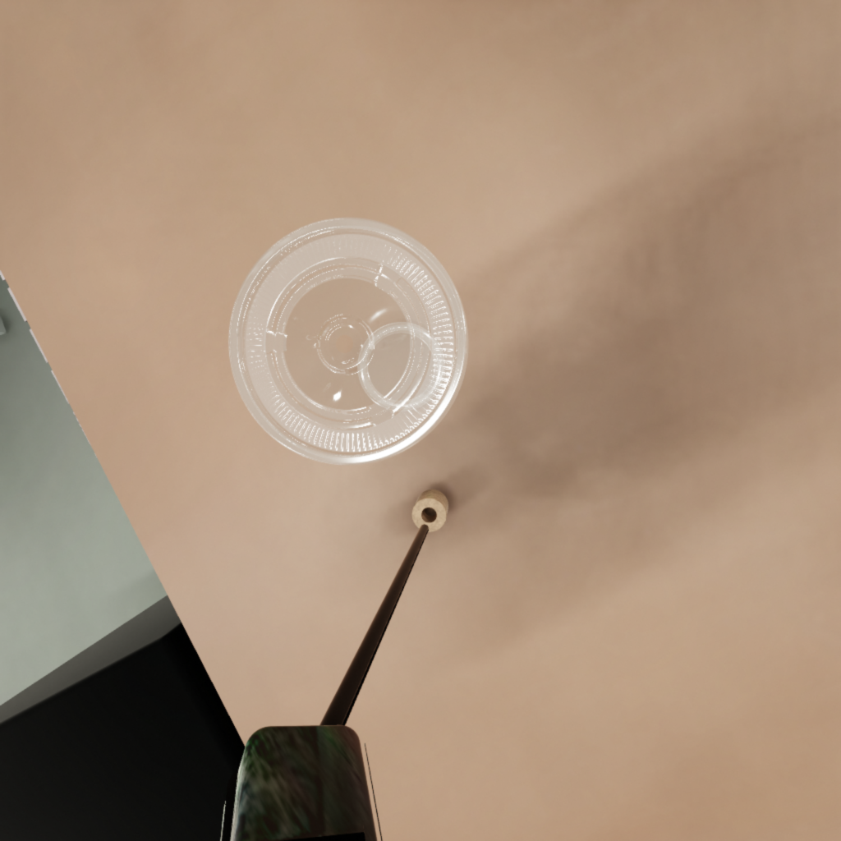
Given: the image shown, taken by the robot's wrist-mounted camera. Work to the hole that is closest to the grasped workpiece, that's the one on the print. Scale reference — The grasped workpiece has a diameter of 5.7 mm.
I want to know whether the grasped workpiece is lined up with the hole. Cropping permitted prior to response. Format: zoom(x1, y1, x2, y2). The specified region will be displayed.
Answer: zoom(370, 460, 470, 560)
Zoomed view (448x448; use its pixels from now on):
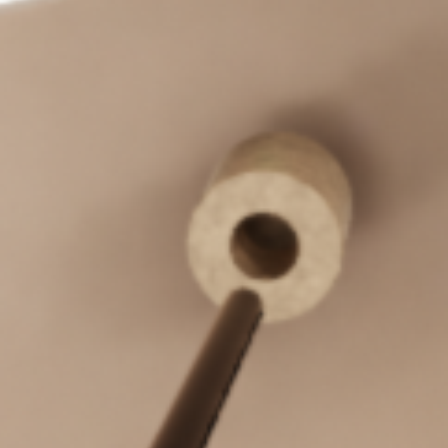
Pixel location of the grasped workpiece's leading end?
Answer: (244, 307)
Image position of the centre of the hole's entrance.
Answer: (264, 246)
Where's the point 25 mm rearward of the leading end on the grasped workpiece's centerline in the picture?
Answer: (217, 364)
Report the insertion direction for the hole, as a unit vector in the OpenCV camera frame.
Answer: [0.12, -0.06, 0.99]
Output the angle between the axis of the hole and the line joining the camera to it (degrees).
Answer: 17 degrees
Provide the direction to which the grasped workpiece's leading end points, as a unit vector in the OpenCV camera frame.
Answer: [0.15, -0.04, 0.99]
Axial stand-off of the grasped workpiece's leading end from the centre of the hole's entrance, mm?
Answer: 25 mm
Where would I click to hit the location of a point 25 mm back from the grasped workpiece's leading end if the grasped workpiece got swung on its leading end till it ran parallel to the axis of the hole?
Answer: (222, 369)
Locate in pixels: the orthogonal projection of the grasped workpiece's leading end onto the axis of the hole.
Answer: (247, 296)
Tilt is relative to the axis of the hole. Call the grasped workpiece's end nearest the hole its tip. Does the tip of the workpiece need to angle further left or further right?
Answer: Further left
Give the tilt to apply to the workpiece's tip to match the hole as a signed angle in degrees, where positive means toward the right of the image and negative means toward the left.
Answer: -2°
